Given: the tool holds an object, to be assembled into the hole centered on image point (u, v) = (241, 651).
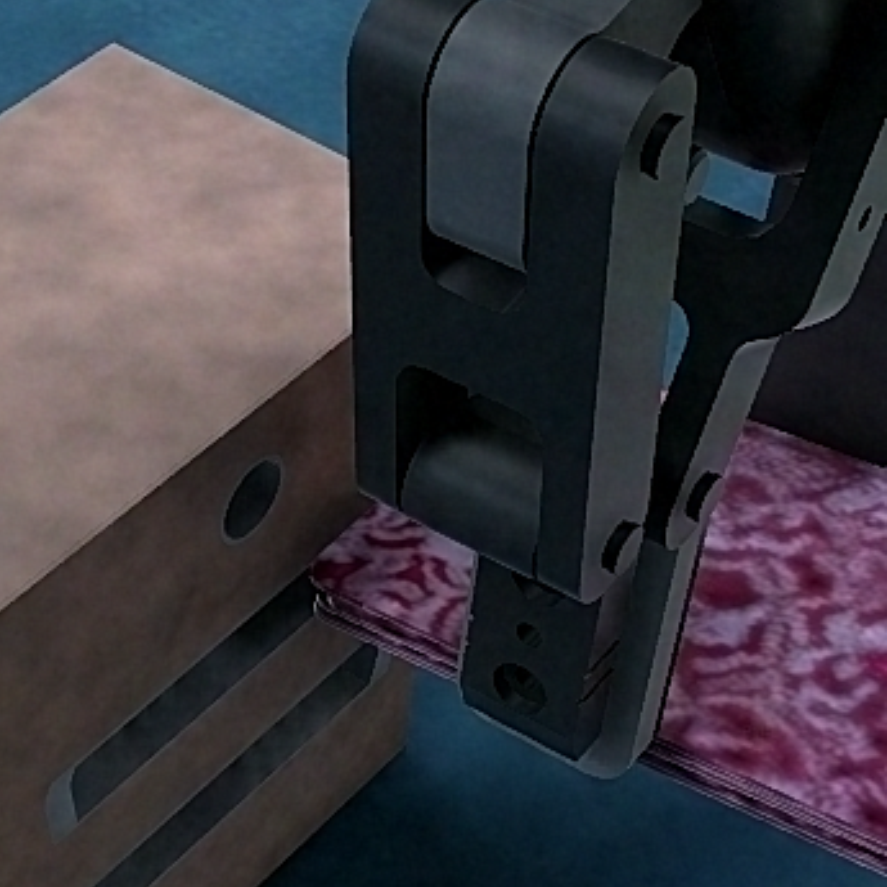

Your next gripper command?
Swing the object's rear end 6.5 degrees down in the image and 2.7 degrees away from the camera, pivoting on its leading end. Shift the object 31.2 mm down in the image and 11.8 mm toward the camera. Then slide it straight in.

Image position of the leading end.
[427, 471]

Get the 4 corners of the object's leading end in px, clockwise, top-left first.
[301, 571], [541, 346], [538, 382], [302, 608]

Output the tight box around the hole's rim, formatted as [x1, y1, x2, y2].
[70, 504, 396, 809]

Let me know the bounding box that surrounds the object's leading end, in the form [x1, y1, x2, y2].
[301, 346, 541, 608]

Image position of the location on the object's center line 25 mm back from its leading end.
[602, 541]

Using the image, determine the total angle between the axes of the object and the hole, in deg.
7.0 degrees
